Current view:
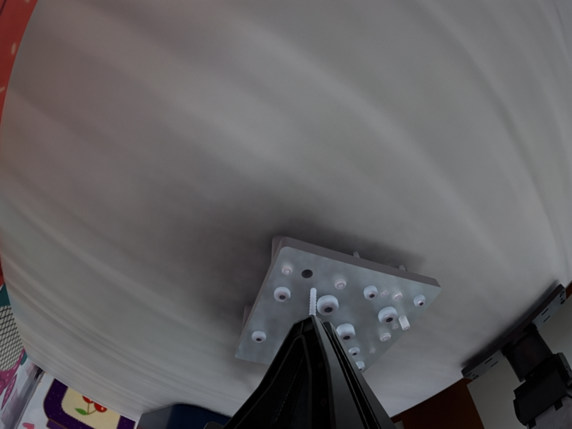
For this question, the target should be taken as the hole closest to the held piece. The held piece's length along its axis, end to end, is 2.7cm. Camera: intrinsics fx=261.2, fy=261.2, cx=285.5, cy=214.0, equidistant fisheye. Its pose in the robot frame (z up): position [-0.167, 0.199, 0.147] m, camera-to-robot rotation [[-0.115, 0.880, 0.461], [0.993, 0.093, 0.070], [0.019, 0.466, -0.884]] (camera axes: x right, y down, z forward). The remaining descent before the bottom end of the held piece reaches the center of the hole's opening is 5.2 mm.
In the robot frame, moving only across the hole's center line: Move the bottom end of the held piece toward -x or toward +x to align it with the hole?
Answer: -x
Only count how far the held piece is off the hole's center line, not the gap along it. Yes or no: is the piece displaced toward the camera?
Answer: No
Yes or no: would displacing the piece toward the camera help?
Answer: Yes
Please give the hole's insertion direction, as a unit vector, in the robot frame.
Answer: [0.00, 0.00, -1.00]
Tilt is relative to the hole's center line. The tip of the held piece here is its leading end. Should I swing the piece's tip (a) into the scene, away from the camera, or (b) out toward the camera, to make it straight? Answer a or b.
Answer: a
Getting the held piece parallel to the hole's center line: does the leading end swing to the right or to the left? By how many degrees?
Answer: 7° left
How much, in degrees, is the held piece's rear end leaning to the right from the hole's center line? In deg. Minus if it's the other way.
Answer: -7
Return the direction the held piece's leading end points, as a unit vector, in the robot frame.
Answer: [-0.11, 0.11, -0.99]
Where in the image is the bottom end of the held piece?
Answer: (313, 289)
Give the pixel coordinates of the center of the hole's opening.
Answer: (307, 273)
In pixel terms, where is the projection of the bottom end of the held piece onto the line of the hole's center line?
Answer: (307, 280)
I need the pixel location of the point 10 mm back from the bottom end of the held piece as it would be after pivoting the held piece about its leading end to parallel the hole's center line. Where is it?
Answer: (315, 303)
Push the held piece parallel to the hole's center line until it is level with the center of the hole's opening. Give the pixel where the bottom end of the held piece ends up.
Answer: (312, 282)
